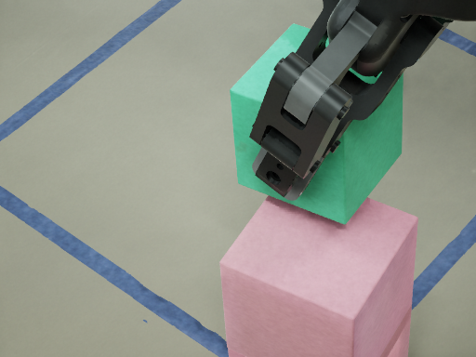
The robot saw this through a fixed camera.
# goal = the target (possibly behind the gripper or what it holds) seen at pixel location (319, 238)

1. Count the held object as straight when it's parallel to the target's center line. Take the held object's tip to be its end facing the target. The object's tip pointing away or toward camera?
toward

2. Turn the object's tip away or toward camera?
away

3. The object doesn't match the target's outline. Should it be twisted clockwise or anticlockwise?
anticlockwise

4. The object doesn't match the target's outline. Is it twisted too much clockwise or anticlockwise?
clockwise

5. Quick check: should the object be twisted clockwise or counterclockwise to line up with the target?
counterclockwise

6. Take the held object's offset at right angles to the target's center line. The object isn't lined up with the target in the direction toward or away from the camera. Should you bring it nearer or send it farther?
Nearer

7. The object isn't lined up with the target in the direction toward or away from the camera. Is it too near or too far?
Too far

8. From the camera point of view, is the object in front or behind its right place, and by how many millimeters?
Behind, 32.4 mm
